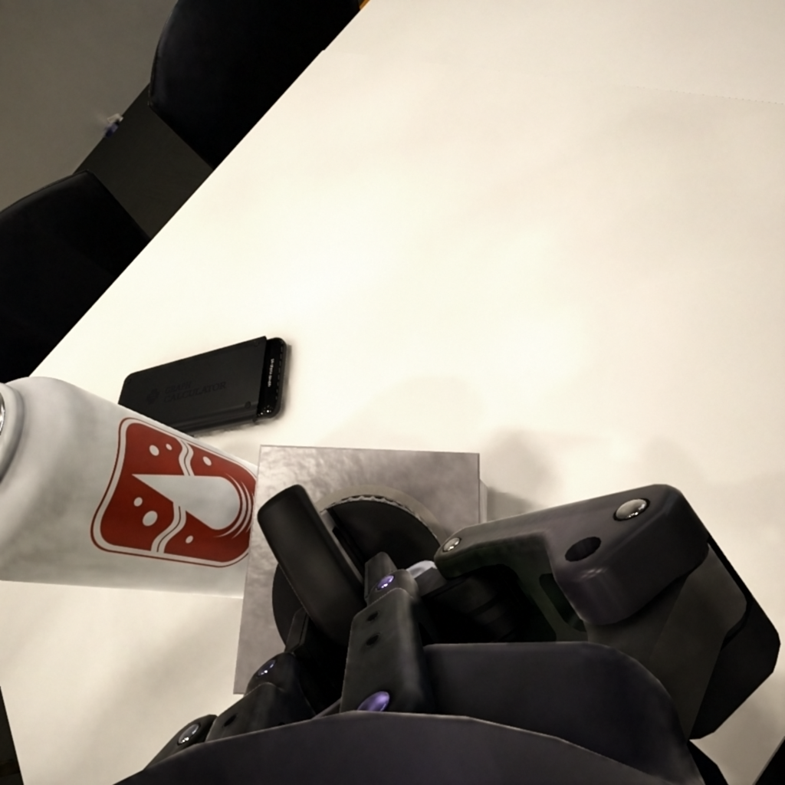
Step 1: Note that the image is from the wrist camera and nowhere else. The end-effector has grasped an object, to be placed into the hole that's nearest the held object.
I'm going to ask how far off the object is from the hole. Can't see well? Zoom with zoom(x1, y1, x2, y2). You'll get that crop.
zoom(150, 430, 490, 770)
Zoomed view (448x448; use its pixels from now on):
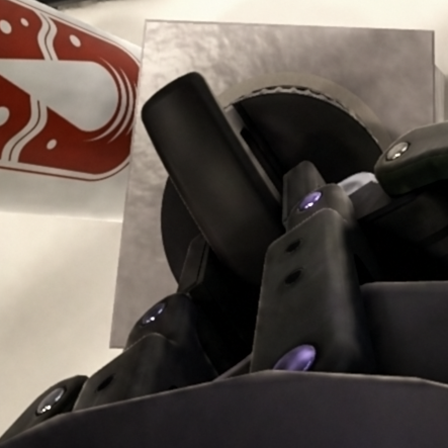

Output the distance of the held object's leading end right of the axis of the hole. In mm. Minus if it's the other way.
-0.8

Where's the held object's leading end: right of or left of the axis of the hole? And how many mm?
0.8 mm left

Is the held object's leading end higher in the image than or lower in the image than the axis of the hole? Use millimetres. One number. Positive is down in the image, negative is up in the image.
-0.9

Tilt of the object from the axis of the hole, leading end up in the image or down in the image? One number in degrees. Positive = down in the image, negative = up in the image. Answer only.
-7

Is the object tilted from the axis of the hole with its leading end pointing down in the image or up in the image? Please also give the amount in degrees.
7° up

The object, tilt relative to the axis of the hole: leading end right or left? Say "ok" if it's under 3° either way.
ok

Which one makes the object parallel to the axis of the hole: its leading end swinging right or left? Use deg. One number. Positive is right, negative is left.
2
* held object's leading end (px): (281, 194)
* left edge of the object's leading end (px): (175, 195)
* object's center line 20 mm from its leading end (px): (281, 212)
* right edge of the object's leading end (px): (387, 193)
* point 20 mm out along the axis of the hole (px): (283, 199)
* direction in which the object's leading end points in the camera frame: [-0.05, 0.13, 0.99]
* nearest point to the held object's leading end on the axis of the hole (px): (284, 197)
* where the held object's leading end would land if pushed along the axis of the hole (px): (283, 188)
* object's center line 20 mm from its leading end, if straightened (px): (279, 203)
